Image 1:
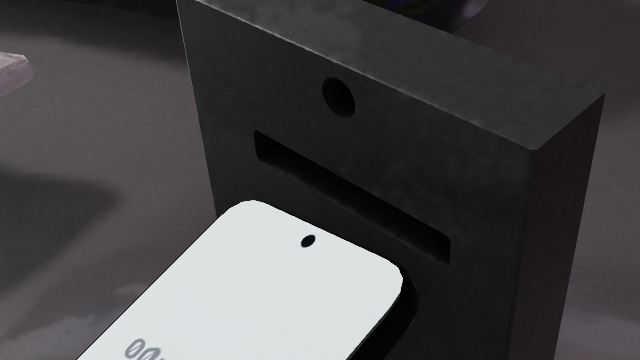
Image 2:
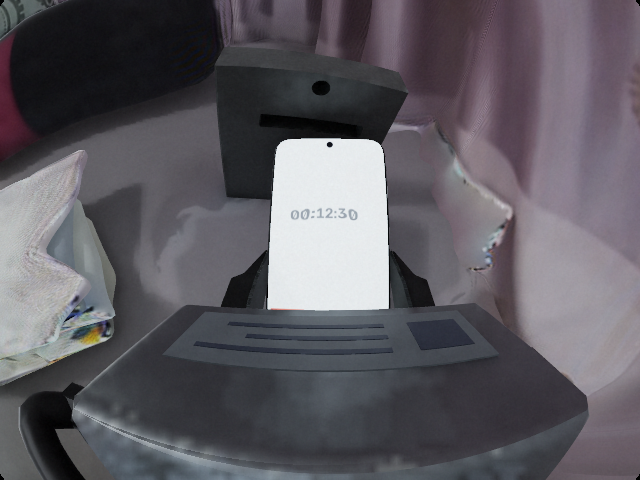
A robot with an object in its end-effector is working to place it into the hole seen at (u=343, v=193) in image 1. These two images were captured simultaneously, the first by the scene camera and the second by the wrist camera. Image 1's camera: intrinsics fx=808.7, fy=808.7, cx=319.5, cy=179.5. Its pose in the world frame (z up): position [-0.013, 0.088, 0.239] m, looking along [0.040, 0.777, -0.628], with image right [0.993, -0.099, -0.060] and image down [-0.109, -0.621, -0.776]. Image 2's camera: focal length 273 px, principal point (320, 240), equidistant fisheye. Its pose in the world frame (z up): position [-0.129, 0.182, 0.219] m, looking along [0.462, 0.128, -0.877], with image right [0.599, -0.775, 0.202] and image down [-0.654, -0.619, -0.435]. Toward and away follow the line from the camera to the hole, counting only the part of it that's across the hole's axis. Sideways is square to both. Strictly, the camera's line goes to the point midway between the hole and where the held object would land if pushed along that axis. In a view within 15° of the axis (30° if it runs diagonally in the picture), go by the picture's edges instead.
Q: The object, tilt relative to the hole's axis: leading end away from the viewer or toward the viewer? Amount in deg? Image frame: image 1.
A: Toward, 13°
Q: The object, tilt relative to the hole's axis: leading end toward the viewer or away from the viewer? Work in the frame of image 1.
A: Toward
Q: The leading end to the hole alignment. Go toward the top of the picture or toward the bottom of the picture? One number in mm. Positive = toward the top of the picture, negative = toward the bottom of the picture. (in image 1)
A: 7
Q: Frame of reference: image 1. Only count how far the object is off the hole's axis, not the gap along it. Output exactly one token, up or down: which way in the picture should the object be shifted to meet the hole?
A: up
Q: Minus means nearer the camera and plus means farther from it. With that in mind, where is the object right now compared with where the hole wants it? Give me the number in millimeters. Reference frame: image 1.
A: -9 mm
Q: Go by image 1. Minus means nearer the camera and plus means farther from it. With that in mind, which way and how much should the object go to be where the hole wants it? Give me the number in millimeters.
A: +9 mm
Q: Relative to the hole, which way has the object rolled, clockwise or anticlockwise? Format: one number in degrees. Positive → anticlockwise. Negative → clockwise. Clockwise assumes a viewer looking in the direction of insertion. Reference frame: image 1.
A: 14
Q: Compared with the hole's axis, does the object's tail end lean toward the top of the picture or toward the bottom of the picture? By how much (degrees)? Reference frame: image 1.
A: Down, 10°
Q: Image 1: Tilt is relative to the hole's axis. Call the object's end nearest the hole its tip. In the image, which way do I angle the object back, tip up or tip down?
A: Tip down
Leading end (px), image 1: (331, 236)
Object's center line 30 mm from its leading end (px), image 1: (251, 323)
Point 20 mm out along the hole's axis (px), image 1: (291, 231)
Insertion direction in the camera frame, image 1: [0.70, -0.48, 0.53]
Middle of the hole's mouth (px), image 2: (311, 125)
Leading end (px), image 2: (329, 140)
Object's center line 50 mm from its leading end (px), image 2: (329, 213)
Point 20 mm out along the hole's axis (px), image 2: (312, 144)
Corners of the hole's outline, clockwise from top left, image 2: (259, 113), (364, 126), (359, 138), (258, 126)
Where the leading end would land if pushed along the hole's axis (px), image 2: (328, 124)
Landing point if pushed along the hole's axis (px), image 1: (373, 204)
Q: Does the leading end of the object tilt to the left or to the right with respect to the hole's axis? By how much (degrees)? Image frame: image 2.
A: Right, 4°
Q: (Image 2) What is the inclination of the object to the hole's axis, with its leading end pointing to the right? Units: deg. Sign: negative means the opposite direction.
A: 4
